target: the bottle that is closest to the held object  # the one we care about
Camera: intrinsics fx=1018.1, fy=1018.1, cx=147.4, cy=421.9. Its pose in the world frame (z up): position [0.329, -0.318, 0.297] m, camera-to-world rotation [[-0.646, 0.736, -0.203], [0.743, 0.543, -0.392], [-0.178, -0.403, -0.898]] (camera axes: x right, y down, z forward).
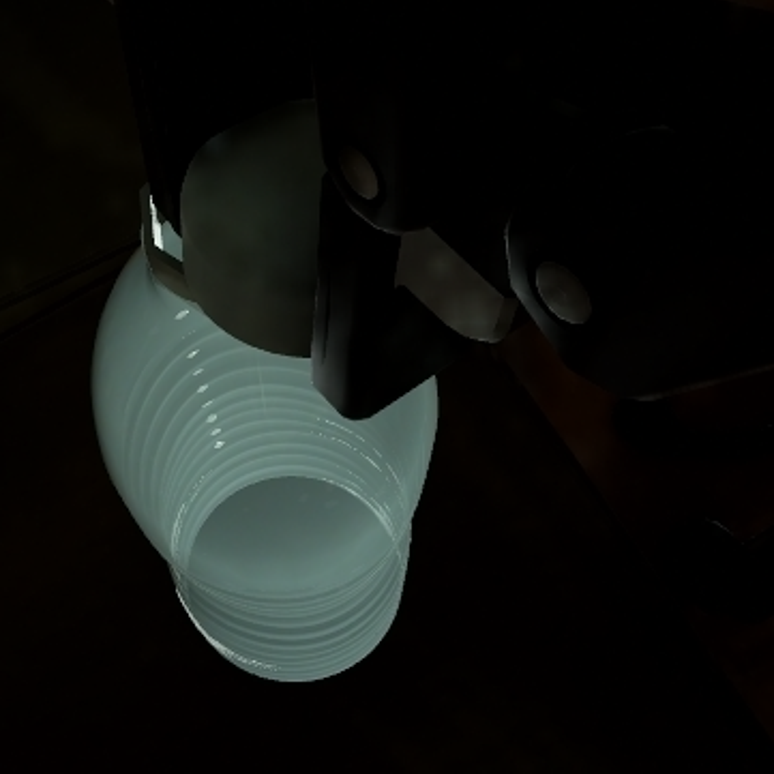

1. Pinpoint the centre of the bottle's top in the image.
[228, 204]
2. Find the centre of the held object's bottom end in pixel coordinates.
[306, 256]
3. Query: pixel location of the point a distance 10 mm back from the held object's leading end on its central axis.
[312, 198]
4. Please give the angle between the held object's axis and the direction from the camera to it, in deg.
40
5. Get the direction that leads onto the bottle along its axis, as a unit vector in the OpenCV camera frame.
[0.18, 0.40, 0.90]
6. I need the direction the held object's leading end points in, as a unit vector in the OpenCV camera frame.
[0.06, 0.51, 0.86]
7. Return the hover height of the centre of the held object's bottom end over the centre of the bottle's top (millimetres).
5.0
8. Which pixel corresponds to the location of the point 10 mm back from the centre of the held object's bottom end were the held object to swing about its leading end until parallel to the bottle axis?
[302, 207]
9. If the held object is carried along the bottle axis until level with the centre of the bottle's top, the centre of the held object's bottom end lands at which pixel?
[307, 279]
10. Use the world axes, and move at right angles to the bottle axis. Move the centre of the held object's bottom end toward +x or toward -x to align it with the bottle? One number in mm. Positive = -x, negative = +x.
3.1
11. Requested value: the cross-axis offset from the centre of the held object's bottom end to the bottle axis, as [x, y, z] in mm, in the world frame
[-3.1, -15.3, 0.0]
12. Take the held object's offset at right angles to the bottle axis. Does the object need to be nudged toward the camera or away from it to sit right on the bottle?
Away from it
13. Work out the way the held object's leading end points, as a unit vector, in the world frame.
[0.16, -0.02, -0.99]
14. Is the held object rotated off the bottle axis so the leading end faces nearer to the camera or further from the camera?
Nearer
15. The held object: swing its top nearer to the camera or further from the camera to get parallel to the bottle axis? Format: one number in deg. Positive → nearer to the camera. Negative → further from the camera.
6
